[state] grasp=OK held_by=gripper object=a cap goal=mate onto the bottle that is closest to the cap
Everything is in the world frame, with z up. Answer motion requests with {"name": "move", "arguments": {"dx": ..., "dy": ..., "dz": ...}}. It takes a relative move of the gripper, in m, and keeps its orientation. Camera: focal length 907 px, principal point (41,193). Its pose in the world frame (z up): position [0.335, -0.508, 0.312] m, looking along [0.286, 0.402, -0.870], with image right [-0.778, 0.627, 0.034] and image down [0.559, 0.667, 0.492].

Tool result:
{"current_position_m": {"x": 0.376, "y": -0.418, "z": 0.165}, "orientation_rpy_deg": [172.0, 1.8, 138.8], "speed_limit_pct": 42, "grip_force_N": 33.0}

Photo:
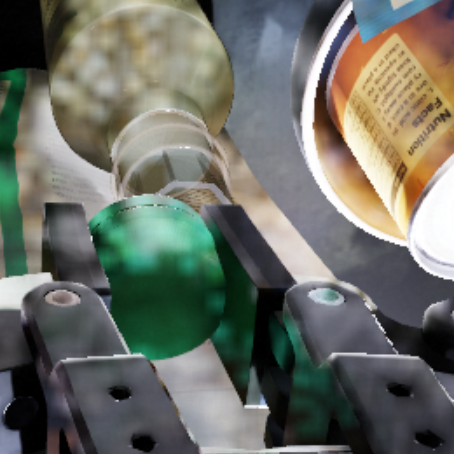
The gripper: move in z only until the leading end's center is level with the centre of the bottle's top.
{"name": "move", "arguments": {"dx": 0.000, "dy": 0.000, "dz": -0.010}}
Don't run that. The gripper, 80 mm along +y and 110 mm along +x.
{"name": "move", "arguments": {"dx": 0.110, "dy": 0.080, "dz": 0.000}}
